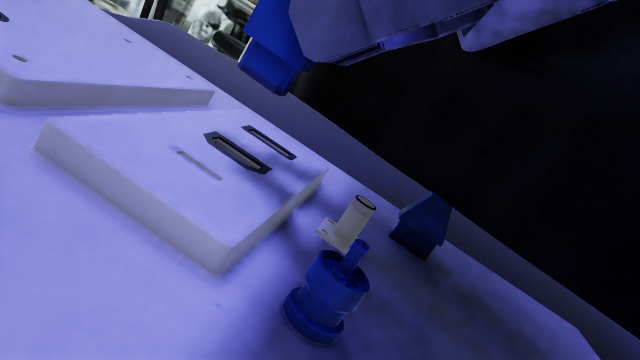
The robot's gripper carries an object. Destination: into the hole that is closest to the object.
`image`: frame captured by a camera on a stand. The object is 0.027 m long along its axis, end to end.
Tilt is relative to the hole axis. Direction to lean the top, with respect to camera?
Away from the camera.
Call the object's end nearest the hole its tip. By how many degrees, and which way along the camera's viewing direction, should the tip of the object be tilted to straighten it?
4.5° toward the camera
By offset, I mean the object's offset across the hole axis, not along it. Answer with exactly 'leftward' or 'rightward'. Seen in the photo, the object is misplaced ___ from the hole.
leftward
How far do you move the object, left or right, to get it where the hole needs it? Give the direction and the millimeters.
4.5 mm right
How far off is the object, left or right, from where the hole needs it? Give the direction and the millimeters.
4.5 mm left
